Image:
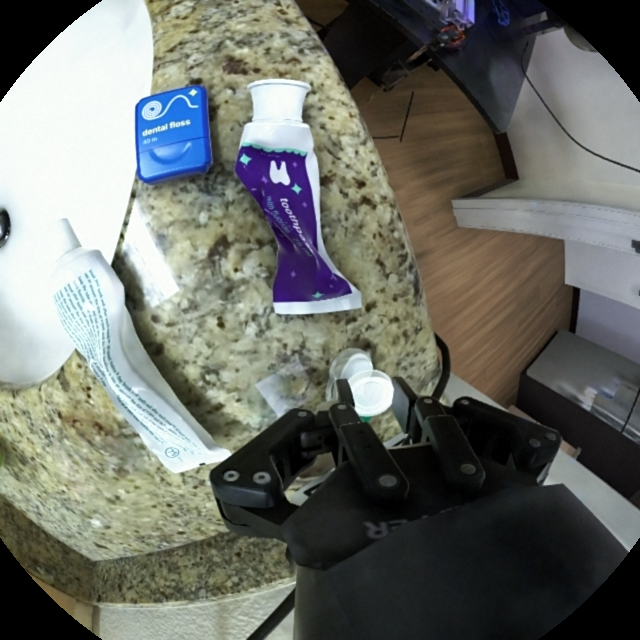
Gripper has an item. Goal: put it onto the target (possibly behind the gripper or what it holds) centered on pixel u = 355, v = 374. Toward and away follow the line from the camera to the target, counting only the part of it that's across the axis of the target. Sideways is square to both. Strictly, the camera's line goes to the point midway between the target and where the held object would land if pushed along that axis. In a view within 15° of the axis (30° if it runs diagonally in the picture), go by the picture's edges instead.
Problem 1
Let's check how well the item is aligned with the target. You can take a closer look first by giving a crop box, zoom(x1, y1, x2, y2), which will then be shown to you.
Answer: zoom(300, 320, 400, 420)
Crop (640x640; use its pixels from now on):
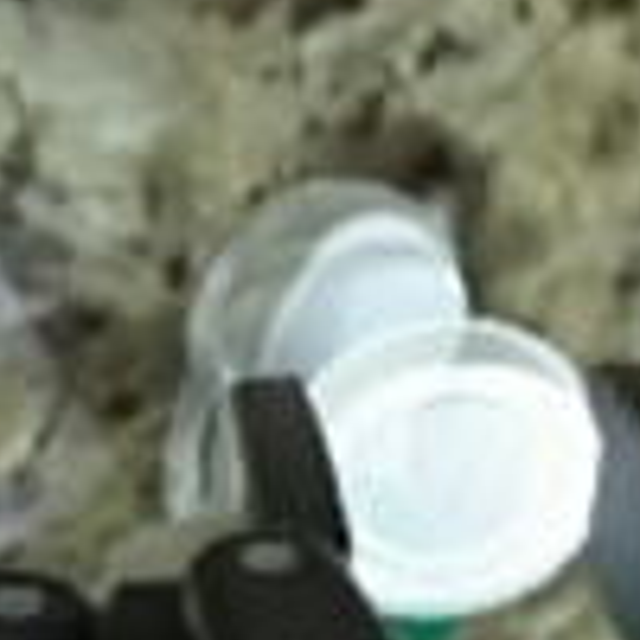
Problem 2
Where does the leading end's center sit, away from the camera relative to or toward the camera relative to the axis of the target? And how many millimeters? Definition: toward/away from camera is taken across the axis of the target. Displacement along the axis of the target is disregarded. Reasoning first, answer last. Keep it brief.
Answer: Leading end at x=438, y=453, target at x=356, y=346
Gap along the axis ≈ 16.5 mm
Pushed straight on, it lands at x=366, y=373
Its miss has a component of 27.5 px away from the camera
Scale that way ≈ 7.0 px/mm
Offset = 27.5 / 7.0 = 3.9 mm
Final answer: 3.9 mm away
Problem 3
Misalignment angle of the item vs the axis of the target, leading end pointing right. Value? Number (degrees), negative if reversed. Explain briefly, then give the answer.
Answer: Leading end at x=438, y=453
10 mm back along its center line: x=454, y=513
If it were straight, that would be at x=486, y=506
The difference has a component of 28.2 px left
At about 10.45 px/mm, that's 28.2 / 10.45 = 2.7 mm
Its tail end leans asin(2.7 / 10) = 16° that way, so its leading end points right
Final answer: 16
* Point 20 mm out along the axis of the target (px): x=444, y=442
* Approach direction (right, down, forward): [-0.32, -0.31, 0.89]
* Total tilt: 19°
